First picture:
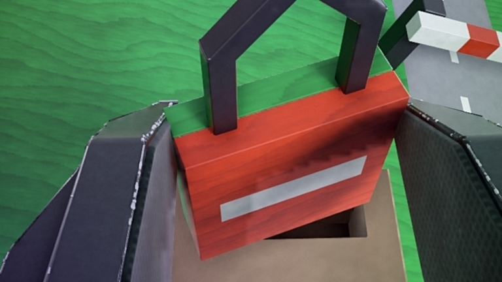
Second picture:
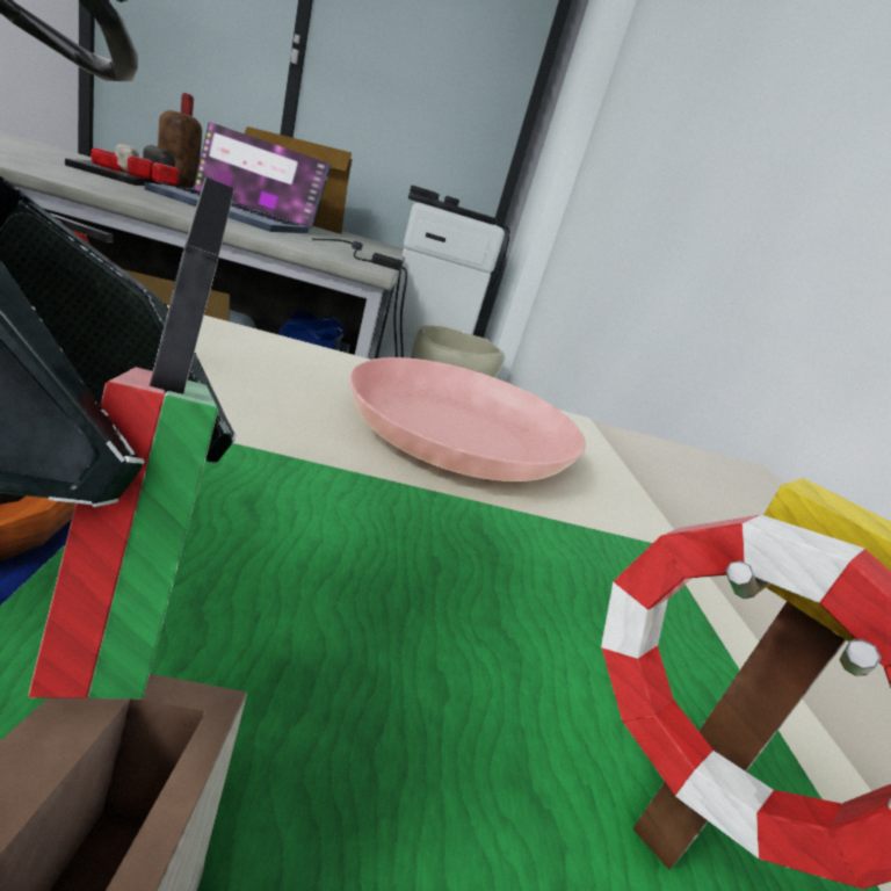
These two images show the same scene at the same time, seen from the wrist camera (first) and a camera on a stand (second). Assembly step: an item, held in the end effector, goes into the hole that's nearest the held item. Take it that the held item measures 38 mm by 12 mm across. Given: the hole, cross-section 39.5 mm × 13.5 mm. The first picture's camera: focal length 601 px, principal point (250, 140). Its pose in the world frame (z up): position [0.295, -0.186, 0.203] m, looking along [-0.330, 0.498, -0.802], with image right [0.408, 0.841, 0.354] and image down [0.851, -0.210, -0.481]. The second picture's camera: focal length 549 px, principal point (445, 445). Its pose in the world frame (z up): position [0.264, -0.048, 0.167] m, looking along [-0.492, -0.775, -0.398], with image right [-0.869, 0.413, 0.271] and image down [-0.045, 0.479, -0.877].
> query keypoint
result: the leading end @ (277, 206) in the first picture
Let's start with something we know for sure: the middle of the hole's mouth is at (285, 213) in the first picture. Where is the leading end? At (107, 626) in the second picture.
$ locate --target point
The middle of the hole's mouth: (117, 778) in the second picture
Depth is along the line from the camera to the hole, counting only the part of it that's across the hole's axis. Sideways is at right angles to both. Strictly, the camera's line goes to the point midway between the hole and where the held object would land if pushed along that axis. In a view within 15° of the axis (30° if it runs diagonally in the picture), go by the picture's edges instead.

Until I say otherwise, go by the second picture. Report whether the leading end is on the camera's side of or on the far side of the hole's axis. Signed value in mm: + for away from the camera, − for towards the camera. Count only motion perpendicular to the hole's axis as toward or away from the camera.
5.5

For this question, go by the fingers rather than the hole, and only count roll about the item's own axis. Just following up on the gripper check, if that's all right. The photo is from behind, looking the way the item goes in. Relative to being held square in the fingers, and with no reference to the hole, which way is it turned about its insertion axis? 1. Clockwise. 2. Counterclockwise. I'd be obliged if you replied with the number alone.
2

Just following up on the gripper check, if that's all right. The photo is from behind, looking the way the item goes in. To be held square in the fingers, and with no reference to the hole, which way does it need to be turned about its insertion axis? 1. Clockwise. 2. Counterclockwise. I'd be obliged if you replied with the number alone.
1

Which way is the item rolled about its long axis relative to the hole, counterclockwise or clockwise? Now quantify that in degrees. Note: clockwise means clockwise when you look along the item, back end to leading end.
Counterclockwise, 19.3°
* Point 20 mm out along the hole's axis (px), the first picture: (290, 176)
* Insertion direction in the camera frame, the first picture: [-0.01, 0.52, 0.86]
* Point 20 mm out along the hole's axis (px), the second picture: (148, 651)
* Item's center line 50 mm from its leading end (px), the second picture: (189, 304)
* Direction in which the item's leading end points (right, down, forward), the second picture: [-0.27, 0.96, 0.05]
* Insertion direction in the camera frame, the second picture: [-0.26, 0.96, 0.06]
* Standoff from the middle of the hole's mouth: 20.8 mm
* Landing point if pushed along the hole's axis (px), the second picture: (76, 754)
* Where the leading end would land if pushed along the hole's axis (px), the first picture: (273, 242)
